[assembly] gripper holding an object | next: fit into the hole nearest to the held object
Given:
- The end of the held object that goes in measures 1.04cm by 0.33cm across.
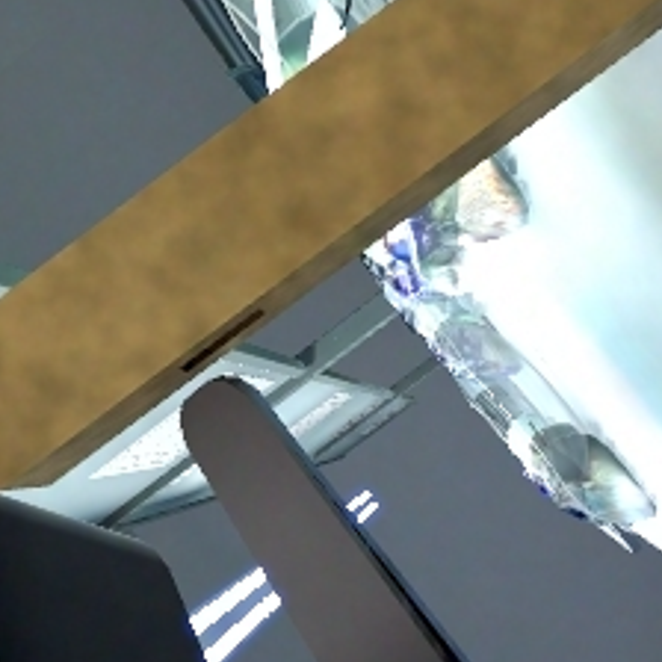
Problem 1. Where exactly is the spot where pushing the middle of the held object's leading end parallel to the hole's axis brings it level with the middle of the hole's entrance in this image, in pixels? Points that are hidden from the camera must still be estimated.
(183, 362)
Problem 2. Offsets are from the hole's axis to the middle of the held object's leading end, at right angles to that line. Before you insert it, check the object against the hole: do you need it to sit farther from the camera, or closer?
Farther
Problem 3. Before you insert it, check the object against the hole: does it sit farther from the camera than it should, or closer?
Closer
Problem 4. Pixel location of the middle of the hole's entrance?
(222, 340)
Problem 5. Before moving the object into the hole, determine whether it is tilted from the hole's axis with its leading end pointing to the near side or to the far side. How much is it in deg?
1° to the far side
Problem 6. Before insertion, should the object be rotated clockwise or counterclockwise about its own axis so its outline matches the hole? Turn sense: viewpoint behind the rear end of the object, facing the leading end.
Clockwise
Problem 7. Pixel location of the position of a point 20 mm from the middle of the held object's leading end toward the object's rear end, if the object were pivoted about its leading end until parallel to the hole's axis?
(308, 539)
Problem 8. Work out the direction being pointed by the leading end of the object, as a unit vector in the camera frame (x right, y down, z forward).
[-0.58, -0.78, 0.23]
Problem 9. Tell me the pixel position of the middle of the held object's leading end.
(202, 388)
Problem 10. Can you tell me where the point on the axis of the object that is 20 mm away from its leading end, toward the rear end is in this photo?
(307, 539)
